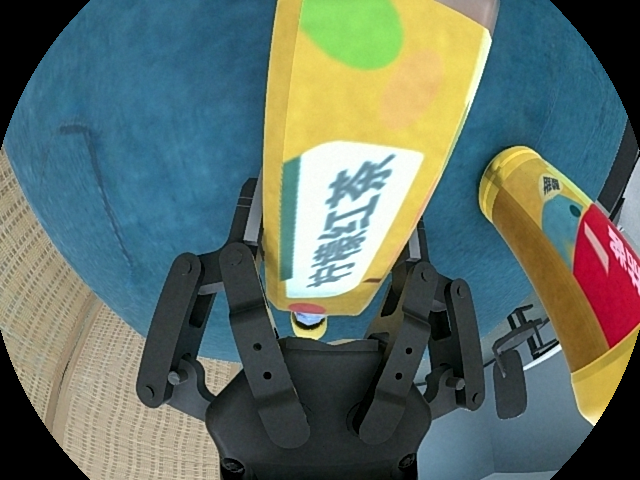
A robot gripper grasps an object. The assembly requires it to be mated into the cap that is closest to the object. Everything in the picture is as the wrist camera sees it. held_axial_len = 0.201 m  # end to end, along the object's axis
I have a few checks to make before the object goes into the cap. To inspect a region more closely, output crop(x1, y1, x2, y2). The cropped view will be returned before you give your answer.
crop(250, 240, 350, 340)
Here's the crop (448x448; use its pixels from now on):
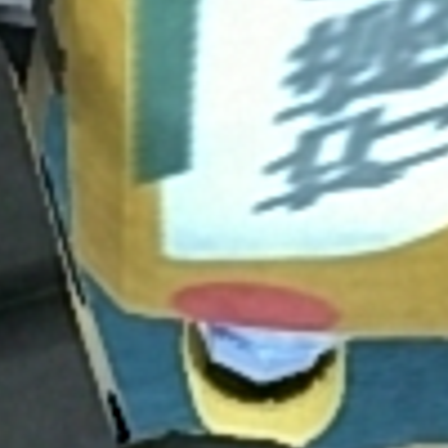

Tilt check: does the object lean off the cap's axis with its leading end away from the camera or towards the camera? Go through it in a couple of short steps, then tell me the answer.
Leading end at (263, 320)
50 mm back along its center line: (305, 152)
If it were straight, that would be at (250, 138)
The difference has a component of 15.6 px towards the camera
At about 5.75 px/mm, that's 15.6 / 5.75 = 2.7 mm
Its tail end leans asin(2.7 / 50) = 3° that way, so its leading end points away from the camera
Answer: Away

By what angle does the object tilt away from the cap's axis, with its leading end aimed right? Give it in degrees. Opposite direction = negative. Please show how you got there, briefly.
Leading end at (263, 320)
50 mm back along its center line: (305, 152)
If it were straight, that would be at (250, 138)
The difference has a component of 54.3 px right
At about 7.43 px/mm, that's 54.3 / 7.43 = 7.3 mm
Its tail end leans asin(7.3 / 50) = 8° that way, so its leading end points left
Answer: -8
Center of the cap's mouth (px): (263, 336)
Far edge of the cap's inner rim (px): (258, 275)
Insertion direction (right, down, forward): [0.00, 0.73, 0.68]
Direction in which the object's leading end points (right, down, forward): [-0.15, 0.70, 0.70]
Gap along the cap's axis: 4.6 mm
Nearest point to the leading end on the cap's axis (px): (262, 323)
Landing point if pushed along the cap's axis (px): (264, 333)
